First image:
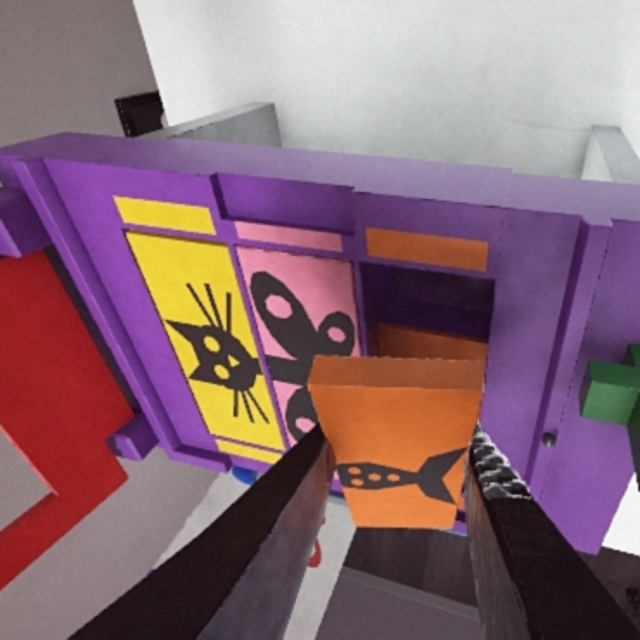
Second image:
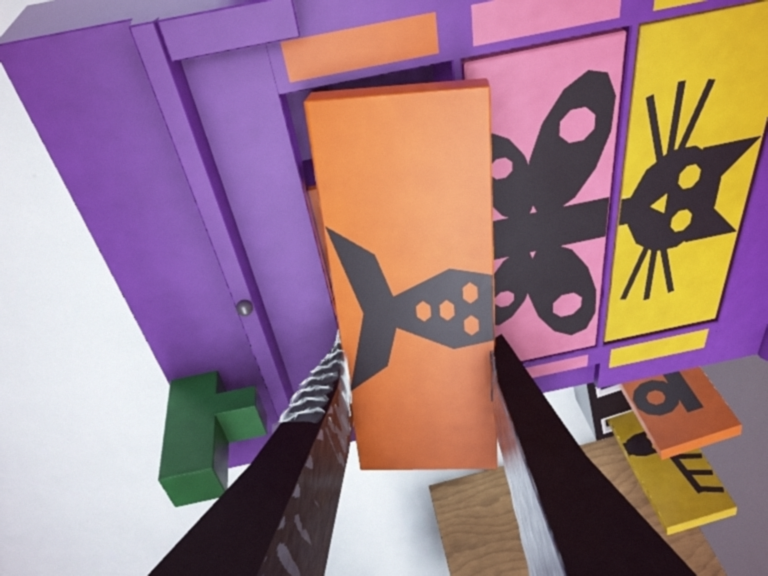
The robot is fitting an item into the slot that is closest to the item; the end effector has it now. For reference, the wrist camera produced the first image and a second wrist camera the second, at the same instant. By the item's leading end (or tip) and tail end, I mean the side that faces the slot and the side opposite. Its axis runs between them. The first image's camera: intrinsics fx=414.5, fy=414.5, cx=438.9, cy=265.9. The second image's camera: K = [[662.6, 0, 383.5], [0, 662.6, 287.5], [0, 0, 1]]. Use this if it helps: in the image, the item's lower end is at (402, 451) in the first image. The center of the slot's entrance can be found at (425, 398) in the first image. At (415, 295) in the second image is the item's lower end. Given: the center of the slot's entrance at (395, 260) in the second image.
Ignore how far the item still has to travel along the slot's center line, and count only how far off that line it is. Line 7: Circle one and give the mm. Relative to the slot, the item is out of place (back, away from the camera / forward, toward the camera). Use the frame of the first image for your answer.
Back, away from the camera, 3.1 mm
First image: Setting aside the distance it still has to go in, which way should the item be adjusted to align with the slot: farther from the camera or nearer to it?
Nearer
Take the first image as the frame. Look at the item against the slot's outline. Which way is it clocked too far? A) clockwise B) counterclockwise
A
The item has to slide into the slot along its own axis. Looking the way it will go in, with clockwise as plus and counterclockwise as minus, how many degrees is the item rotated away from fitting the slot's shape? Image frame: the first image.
+3°
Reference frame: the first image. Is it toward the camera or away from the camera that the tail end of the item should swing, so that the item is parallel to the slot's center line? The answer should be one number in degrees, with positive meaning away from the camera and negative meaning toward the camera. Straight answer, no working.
-9
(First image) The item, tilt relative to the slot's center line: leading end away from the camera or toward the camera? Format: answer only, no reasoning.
Toward
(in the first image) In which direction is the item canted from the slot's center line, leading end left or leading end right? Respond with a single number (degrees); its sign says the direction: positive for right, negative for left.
-14
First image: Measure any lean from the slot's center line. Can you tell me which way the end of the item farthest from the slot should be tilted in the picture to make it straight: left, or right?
Left
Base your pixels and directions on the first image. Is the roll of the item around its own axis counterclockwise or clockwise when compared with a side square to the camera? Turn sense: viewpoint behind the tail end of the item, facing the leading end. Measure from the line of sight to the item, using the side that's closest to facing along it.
Counterclockwise
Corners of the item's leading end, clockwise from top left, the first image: (314, 354), (481, 359), (453, 506), (357, 504)
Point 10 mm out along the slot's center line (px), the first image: (416, 425)
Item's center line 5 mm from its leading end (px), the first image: (401, 470)
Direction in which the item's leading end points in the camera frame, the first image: [0.01, -0.69, 0.73]
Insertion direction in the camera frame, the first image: [0.22, -0.51, 0.83]
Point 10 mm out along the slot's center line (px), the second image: (402, 286)
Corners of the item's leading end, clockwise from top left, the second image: (309, 92), (488, 77), (496, 450), (363, 451)
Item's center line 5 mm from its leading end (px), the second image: (414, 306)
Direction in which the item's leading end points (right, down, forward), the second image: [0.08, -0.49, 0.87]
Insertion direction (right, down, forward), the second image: [-0.16, -0.63, 0.76]
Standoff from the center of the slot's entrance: 17.1 mm
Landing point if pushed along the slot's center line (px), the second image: (401, 250)
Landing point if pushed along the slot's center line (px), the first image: (419, 403)
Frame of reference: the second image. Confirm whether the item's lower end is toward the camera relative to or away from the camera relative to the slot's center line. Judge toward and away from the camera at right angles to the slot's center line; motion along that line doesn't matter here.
Toward
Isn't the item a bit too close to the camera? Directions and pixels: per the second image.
Yes
